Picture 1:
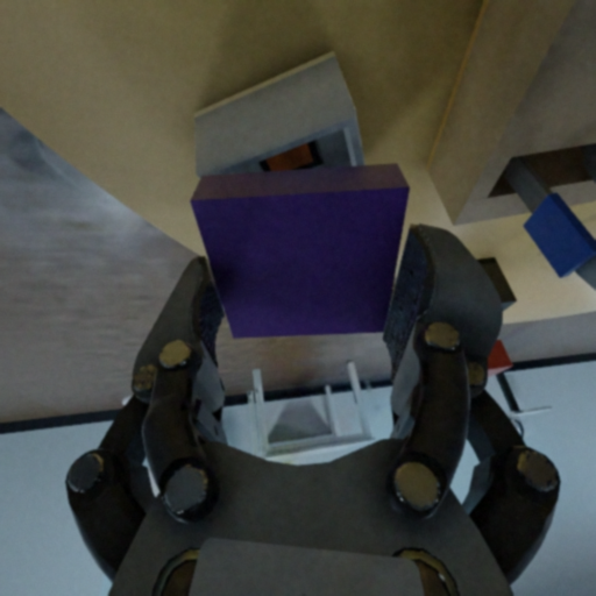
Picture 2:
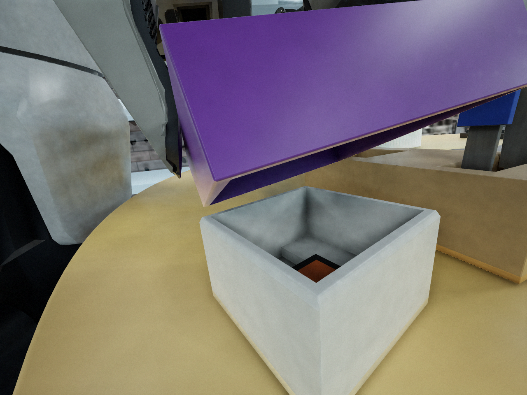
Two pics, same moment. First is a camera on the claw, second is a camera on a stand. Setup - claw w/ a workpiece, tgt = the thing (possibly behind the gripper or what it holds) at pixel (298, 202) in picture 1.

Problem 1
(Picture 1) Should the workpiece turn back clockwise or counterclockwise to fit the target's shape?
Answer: counterclockwise

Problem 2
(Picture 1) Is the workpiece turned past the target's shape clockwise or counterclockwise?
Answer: clockwise

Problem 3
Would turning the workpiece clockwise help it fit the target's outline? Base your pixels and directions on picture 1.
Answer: No.

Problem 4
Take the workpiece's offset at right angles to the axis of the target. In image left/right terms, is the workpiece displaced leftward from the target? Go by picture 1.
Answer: Yes

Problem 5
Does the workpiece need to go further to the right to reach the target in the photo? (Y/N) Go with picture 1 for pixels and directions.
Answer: Y

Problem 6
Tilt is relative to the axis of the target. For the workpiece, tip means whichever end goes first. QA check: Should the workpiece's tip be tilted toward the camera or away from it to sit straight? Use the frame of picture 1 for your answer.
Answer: The tip should be tilted 20° toward the camera.

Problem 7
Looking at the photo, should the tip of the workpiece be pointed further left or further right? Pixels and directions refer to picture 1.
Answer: It should be pointed further left.

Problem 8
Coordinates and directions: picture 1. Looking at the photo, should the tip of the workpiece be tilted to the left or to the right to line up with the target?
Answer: To the left.

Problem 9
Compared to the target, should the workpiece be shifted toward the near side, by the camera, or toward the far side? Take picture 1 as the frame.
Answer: Toward the near side, 7.4 mm.
